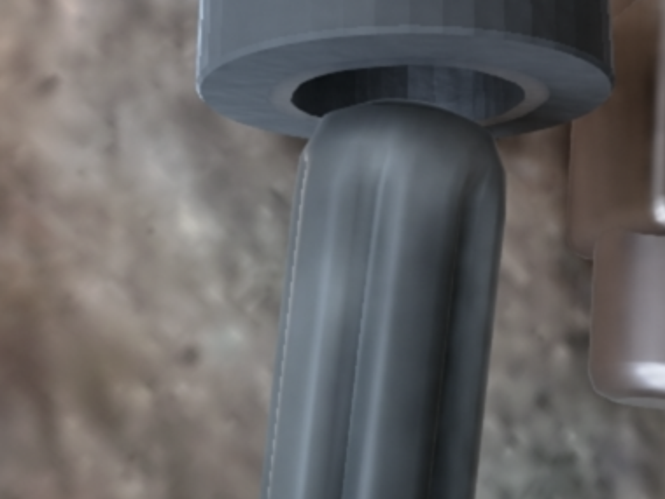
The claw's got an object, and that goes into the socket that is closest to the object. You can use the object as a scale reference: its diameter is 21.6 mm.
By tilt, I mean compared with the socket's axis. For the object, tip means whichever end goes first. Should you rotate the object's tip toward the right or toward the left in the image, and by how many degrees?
Toward the left, 6.5°
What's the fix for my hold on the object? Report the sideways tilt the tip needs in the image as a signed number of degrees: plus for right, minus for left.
-6.5°
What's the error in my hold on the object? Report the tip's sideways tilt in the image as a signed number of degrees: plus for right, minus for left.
6.5°
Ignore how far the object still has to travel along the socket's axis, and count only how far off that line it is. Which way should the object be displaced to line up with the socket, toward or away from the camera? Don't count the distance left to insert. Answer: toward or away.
away
